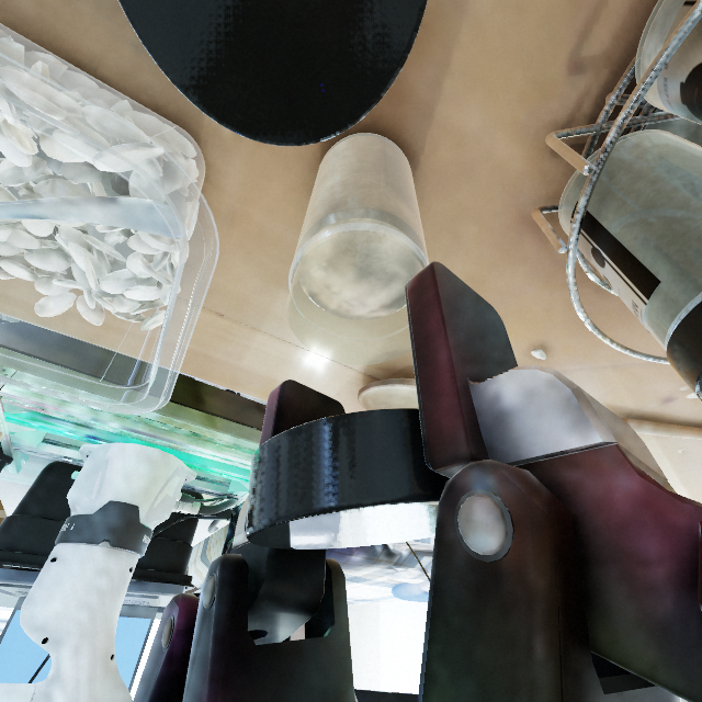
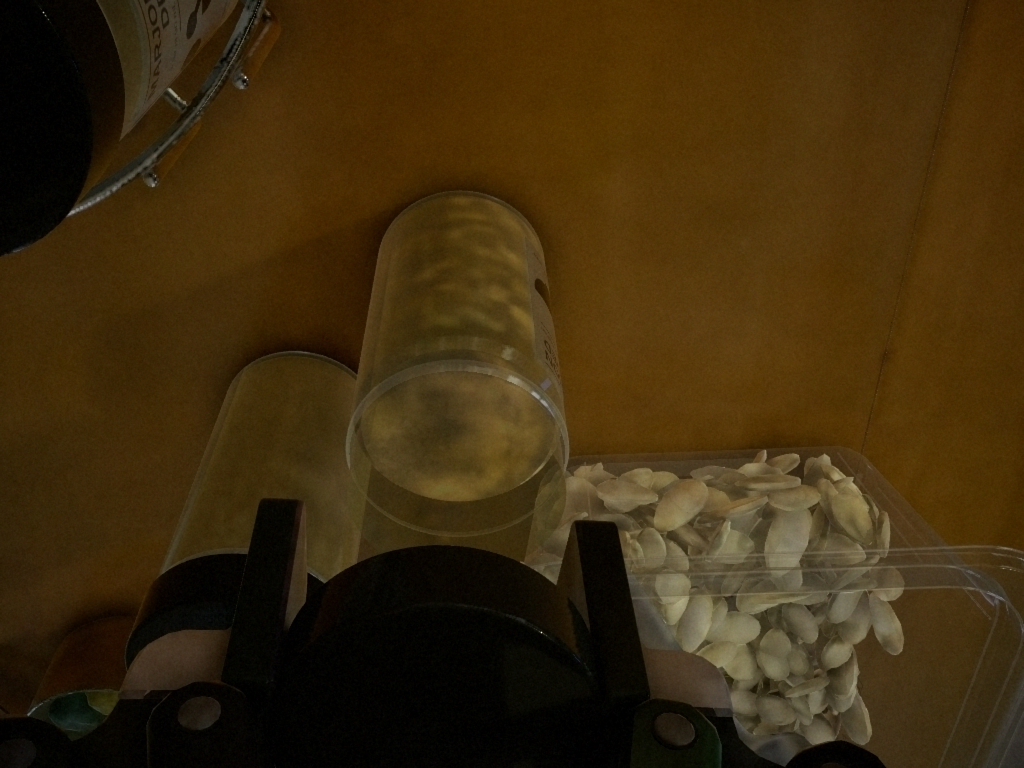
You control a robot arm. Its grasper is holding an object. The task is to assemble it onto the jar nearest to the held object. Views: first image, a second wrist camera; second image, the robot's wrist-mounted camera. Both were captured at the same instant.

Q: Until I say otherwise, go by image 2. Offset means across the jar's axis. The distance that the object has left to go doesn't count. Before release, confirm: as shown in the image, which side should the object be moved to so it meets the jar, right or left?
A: Right
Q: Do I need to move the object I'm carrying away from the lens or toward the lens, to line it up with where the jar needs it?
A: I need to move it away from the lens.
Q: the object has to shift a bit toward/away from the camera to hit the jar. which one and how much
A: away, 2.8 mm
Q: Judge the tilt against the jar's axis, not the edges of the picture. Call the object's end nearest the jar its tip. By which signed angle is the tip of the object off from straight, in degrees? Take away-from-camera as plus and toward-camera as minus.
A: +9.9°
